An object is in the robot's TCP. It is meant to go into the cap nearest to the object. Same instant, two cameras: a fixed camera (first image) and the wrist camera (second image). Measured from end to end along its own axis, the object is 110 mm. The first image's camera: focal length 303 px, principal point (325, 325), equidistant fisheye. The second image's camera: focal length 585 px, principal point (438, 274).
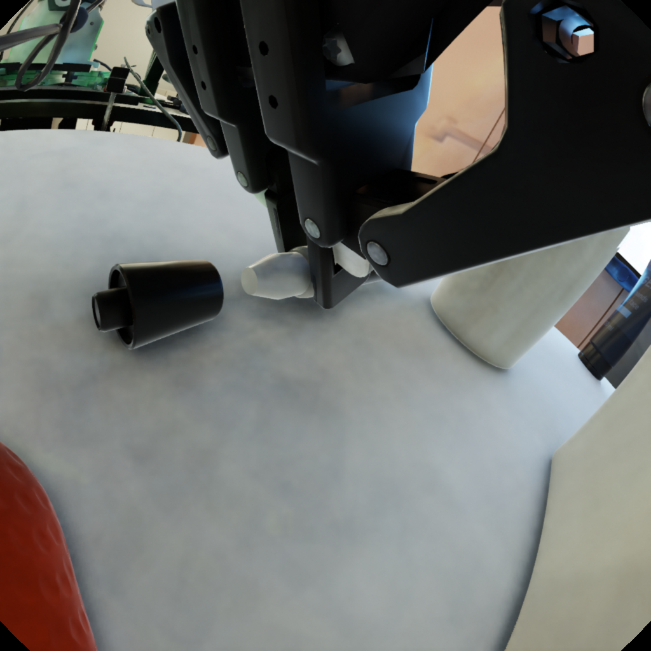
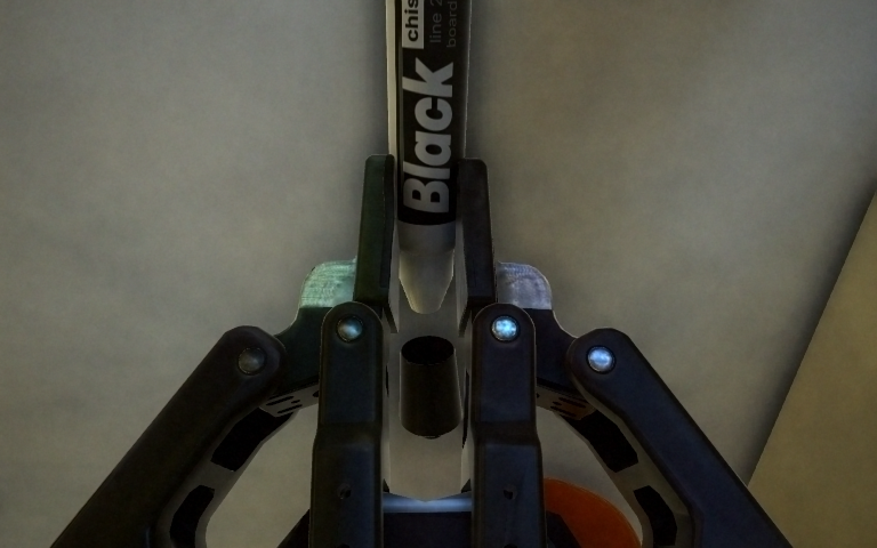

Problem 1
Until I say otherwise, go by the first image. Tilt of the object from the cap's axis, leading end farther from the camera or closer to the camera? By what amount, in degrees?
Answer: 4° farther

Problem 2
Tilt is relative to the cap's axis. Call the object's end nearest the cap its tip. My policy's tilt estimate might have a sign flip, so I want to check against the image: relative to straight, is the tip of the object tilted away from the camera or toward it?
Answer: The tip is tilted away from the camera.
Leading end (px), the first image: (249, 281)
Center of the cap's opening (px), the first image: (206, 289)
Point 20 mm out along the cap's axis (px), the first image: (262, 279)
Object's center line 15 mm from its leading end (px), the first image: (286, 274)
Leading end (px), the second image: (425, 305)
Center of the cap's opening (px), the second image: (427, 349)
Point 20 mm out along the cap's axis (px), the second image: (424, 287)
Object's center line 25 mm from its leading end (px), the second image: (426, 221)
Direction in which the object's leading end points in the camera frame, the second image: [-0.02, 0.87, 0.49]
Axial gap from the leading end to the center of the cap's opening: 14.5 mm
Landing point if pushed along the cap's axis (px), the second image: (427, 350)
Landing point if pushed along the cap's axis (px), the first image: (207, 288)
